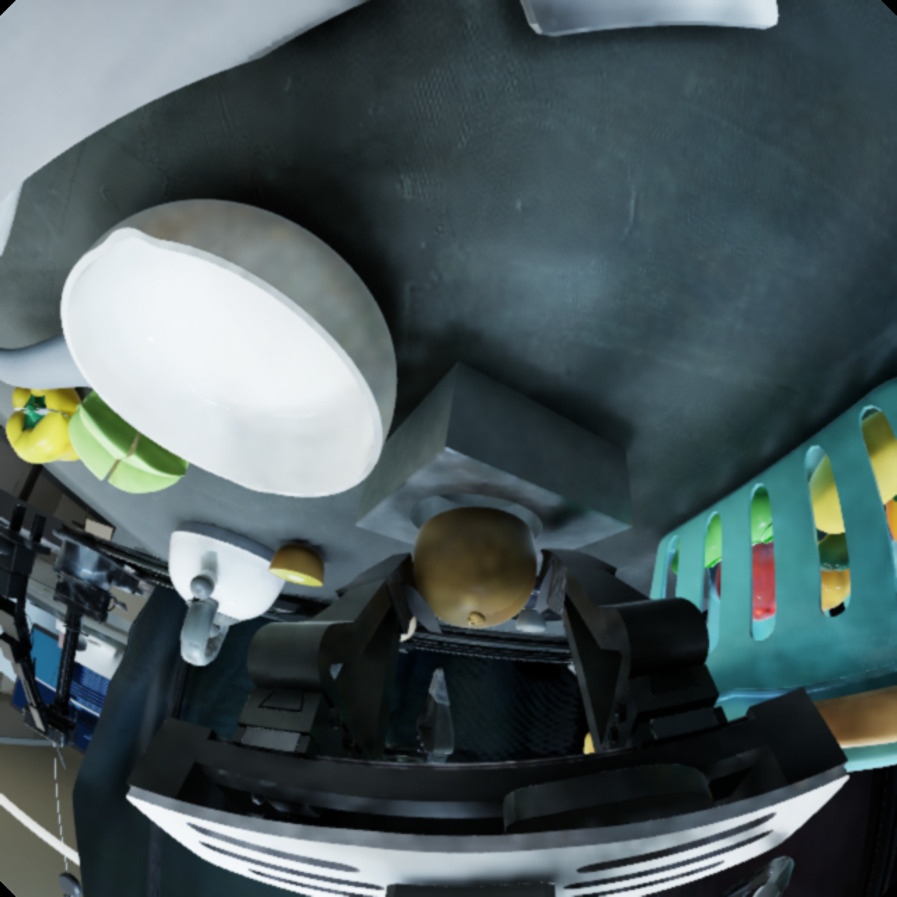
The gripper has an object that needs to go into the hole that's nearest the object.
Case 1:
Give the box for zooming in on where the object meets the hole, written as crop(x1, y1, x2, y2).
crop(320, 440, 570, 690)
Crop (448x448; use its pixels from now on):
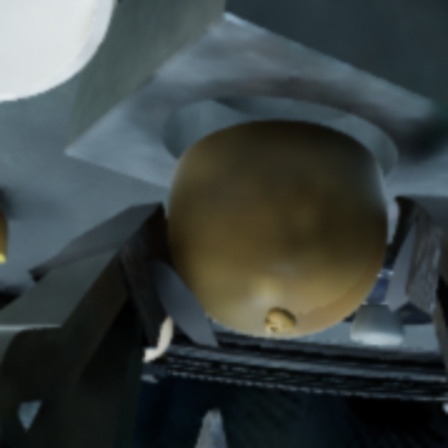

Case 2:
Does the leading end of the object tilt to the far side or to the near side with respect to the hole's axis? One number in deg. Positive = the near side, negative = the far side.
-17

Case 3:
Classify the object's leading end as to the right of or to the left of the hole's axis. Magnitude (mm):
right, 0.4 mm

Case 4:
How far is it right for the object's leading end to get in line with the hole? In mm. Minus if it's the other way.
-0.4

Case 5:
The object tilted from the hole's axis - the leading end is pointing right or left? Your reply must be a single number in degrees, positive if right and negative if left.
-7

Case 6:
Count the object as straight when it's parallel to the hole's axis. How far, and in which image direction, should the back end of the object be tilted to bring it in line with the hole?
7° to the left

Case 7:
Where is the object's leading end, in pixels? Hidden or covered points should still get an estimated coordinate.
(275, 187)

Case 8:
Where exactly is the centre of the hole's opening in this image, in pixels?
(276, 152)

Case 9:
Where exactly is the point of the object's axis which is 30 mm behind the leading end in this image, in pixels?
(280, 310)

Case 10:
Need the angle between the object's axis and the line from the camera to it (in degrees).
53°

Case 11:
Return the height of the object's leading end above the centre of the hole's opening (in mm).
7.1 mm

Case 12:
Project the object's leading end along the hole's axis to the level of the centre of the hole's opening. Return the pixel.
(278, 157)

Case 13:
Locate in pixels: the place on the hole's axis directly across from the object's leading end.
(273, 183)

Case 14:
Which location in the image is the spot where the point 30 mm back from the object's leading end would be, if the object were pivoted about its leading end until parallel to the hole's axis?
(259, 323)

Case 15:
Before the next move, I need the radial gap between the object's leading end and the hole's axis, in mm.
2.8 mm

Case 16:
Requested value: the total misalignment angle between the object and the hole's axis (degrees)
18°
